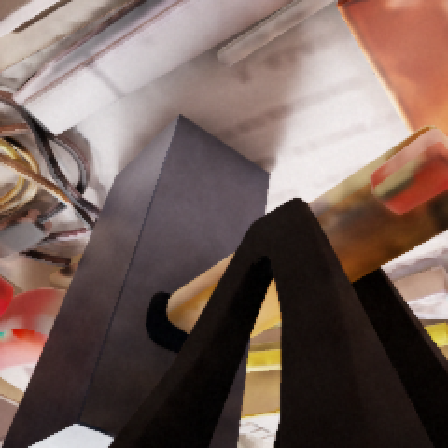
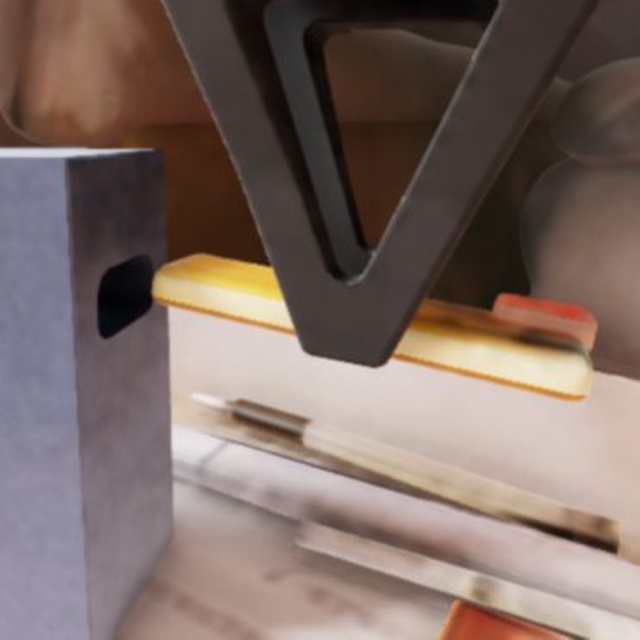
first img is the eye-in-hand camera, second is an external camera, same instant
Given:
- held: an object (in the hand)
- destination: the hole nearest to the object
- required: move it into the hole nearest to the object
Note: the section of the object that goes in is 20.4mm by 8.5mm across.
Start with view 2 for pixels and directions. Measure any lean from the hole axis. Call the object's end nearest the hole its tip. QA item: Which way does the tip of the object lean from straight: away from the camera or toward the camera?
The tip leans 3° away from the camera.

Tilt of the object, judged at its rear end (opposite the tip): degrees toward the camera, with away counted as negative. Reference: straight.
3°

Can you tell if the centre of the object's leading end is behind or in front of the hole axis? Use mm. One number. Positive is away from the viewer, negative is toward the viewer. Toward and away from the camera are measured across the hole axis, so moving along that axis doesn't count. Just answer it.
2

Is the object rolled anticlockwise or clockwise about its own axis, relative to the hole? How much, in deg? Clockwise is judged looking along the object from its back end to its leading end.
clockwise, 2°

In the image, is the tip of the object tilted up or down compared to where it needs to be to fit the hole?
up

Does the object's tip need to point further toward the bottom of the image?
Yes
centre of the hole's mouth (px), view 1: (188, 330)
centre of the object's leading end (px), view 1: (193, 327)
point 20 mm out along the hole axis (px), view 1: (235, 304)
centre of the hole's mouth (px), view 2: (128, 293)
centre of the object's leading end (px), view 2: (170, 275)
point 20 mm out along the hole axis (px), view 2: (219, 300)
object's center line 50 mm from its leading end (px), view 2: (418, 327)
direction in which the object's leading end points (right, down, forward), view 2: [-0.93, -0.16, 0.34]
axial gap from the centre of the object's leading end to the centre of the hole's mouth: 8 mm
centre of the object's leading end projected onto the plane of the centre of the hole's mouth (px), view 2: (134, 273)
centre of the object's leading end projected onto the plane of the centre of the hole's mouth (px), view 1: (175, 338)
